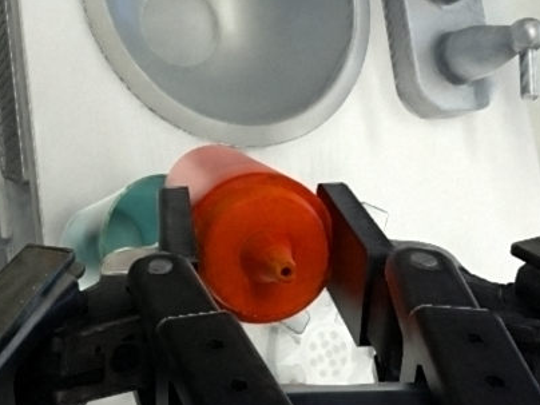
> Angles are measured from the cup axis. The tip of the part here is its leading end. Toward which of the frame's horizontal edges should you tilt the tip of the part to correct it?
Toward the bottom edge

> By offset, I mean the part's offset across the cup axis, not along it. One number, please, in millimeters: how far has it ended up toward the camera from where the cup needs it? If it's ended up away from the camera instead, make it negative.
-16.1 mm

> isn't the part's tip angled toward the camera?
no

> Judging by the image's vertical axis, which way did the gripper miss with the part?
Up
